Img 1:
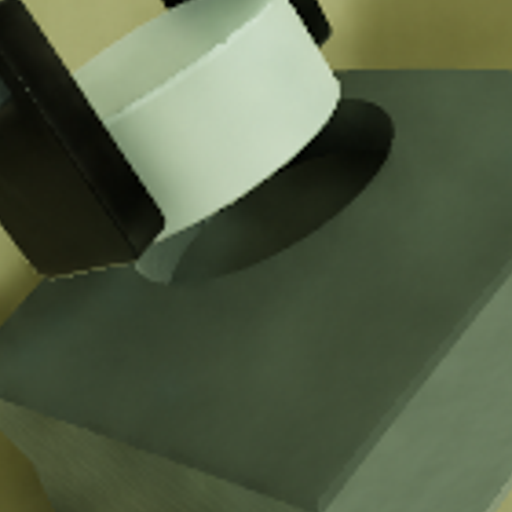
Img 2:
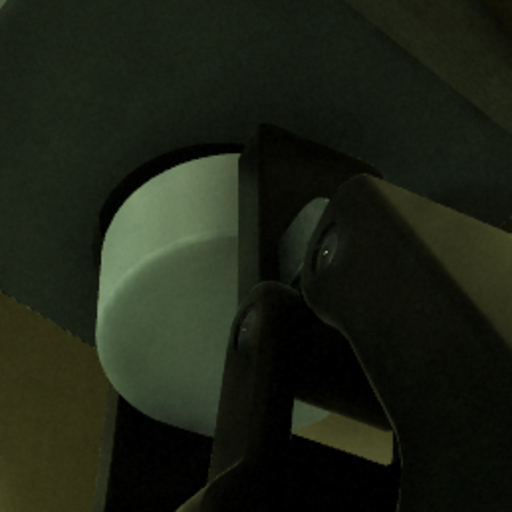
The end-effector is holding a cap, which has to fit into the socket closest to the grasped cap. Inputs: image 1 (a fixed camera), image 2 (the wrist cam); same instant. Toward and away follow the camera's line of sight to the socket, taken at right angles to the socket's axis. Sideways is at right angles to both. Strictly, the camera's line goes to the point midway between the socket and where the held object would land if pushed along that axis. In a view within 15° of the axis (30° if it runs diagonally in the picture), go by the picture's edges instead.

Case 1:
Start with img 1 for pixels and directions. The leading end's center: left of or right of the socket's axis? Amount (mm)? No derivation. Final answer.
4.7 mm left

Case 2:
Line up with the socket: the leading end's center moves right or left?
Right

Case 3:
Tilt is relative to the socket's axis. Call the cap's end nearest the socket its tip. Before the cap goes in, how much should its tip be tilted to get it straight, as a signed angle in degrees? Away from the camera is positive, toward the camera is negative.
+5°

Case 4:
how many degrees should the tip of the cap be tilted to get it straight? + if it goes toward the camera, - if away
-5°

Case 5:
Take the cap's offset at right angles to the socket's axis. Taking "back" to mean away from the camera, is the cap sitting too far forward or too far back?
too far forward

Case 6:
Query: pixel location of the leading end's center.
(203, 158)

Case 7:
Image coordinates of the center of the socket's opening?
(257, 183)

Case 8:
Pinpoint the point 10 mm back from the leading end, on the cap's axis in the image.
(167, 105)

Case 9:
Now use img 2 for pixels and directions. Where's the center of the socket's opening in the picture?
(221, 255)

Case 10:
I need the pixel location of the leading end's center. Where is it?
(237, 262)

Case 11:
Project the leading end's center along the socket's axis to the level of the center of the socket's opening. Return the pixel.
(237, 225)

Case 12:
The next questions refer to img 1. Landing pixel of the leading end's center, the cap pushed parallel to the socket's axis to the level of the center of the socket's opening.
(238, 211)
